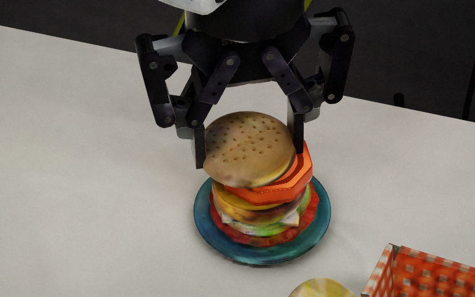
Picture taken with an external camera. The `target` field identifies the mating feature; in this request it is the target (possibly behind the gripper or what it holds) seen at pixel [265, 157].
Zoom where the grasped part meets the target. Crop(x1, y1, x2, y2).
crop(120, 30, 360, 270)
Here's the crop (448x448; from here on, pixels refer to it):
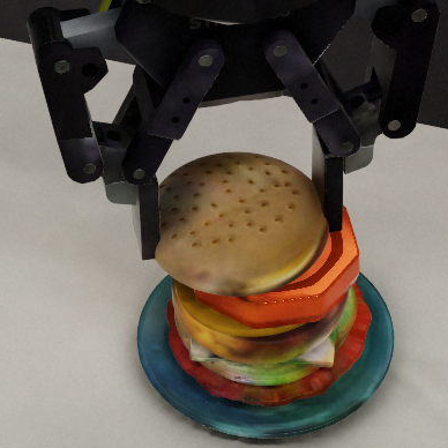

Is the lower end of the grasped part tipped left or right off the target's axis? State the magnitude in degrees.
Right, 1°

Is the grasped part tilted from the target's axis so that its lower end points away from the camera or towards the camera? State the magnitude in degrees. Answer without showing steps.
Towards, 4°

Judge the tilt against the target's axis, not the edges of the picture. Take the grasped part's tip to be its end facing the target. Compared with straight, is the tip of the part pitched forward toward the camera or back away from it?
The tip is pitched forward toward the camera.

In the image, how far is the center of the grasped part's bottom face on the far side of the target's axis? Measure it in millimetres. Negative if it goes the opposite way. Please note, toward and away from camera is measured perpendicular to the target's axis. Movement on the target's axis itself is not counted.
-0.7

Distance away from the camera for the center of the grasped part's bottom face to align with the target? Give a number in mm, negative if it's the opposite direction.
0.7

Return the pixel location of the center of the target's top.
(271, 239)

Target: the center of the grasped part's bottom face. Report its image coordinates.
(236, 234)

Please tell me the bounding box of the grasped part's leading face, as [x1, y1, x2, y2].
[146, 174, 327, 298]

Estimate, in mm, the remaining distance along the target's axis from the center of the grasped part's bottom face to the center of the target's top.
3.0 mm

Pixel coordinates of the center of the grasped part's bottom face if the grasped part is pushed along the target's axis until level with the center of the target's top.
(236, 239)

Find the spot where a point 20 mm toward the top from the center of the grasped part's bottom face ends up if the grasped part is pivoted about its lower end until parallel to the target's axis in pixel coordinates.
(236, 196)
